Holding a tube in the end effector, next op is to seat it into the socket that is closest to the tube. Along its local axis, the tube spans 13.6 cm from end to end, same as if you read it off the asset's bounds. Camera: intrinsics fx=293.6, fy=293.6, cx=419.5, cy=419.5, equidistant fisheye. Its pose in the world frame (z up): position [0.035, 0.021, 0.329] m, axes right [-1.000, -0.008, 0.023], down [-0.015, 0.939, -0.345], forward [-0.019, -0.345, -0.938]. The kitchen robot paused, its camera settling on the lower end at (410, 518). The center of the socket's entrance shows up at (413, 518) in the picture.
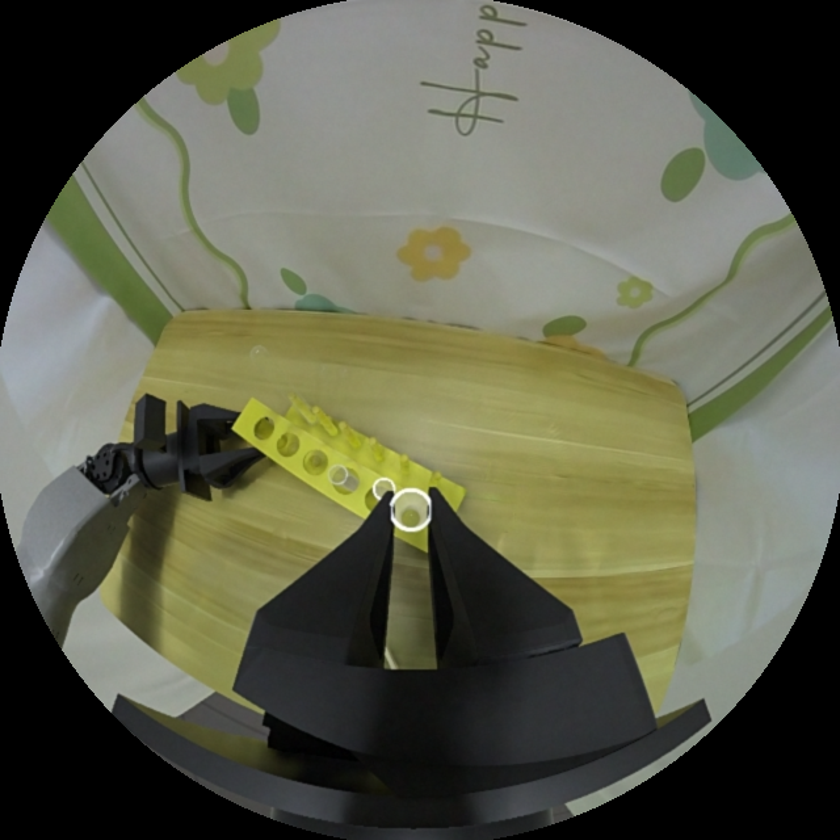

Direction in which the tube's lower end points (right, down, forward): [-0.03, 0.35, 0.94]

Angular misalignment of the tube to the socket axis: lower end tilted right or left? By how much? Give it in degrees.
0.6° left

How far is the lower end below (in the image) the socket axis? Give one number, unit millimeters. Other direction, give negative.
-0.2
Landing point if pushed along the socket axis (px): (410, 518)
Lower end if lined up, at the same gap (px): (413, 518)

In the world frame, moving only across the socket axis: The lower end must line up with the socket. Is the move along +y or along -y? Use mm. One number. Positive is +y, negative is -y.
0.2

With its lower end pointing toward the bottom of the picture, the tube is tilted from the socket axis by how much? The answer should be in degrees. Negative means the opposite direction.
0.4

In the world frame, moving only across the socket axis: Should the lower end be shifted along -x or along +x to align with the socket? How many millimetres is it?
2.4 mm -x

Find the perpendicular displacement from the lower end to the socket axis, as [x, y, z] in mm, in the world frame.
[-2.4, 0.2, 0.0]

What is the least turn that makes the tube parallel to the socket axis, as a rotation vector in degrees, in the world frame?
[0, 1, 0]
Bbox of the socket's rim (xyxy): [399, 504, 427, 533]
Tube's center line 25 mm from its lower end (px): (410, 517)
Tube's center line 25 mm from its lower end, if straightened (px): (410, 518)

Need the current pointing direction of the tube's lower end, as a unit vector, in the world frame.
[0.01, 0.01, -1.00]
